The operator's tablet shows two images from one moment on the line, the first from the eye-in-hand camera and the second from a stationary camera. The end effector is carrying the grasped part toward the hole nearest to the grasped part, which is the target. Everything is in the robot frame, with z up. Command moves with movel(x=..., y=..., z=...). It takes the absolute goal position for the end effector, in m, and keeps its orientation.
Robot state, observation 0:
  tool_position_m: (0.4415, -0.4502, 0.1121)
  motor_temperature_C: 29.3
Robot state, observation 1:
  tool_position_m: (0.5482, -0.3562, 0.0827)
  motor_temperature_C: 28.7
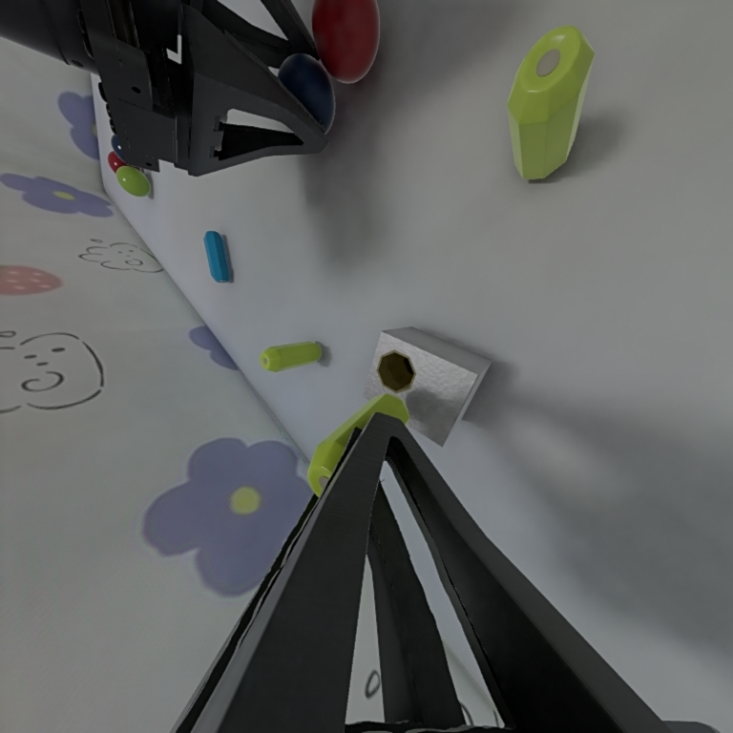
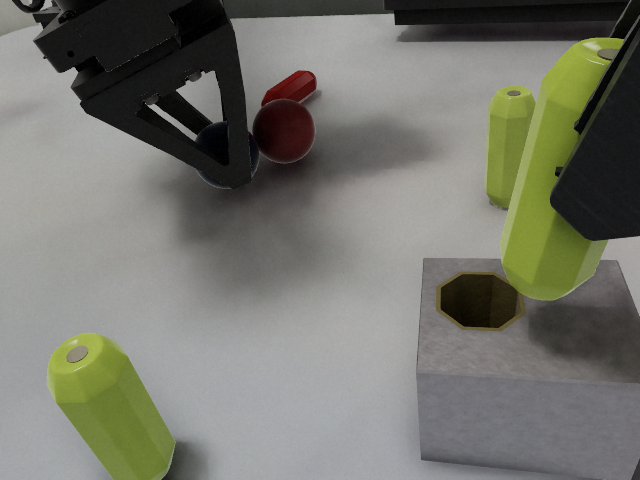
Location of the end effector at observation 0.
(0.4415, -0.4502, 0.1121)
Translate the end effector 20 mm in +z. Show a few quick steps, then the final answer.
Now at (0.5482, -0.3562, 0.0827)
Move by (0.0000, 0.0000, 0.0200)
x: 0.5482 + 0.0000 = 0.5482
y: -0.3562 + 0.0000 = -0.3562
z: 0.0827 + 0.0200 = 0.1027
So: movel(x=0.5482, y=-0.3562, z=0.1027)
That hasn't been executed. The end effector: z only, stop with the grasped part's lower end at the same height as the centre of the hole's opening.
movel(x=0.5482, y=-0.3562, z=0.0672)
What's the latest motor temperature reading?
28.7 C
